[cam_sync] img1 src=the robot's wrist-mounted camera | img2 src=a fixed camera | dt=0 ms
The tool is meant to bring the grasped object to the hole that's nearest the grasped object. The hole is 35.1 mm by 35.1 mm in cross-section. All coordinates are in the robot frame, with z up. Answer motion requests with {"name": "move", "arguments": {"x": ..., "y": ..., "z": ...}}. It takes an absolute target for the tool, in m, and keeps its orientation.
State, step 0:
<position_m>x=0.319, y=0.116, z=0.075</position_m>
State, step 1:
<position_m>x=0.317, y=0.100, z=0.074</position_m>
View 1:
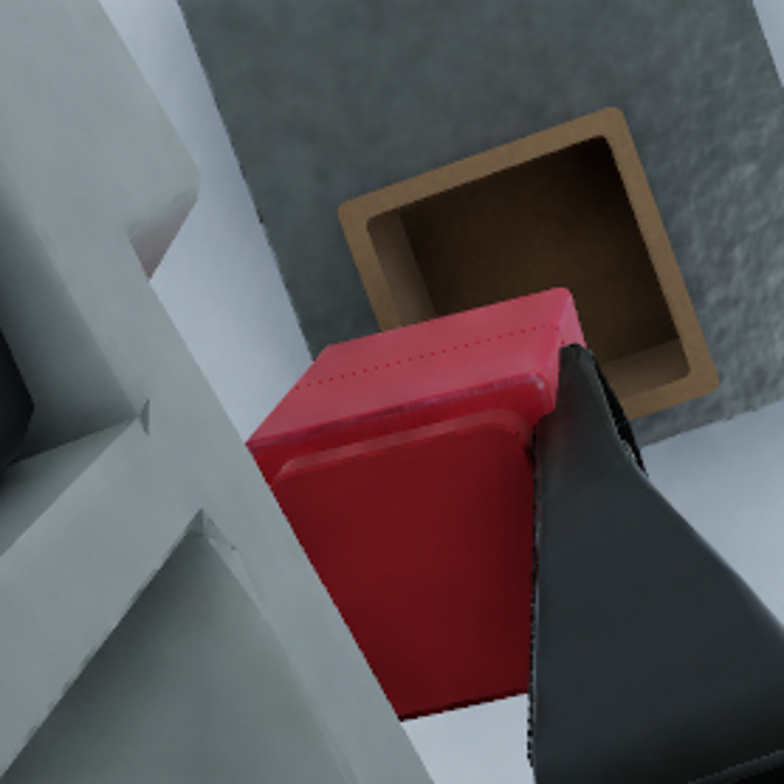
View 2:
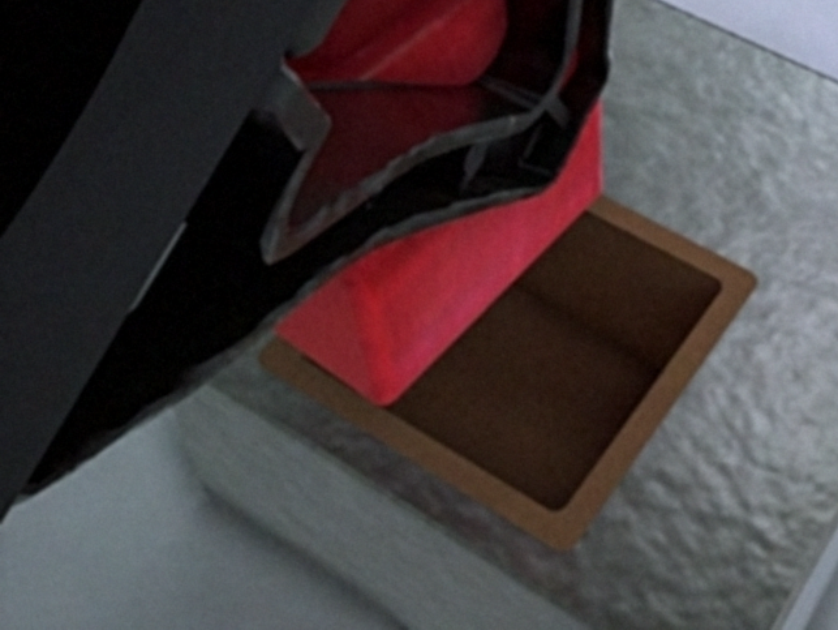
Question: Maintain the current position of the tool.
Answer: {"name": "move", "arguments": {"x": 0.317, "y": 0.100, "z": 0.074}}

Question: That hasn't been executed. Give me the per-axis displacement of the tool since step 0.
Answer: x=-0.002, y=-0.016, z=-0.001
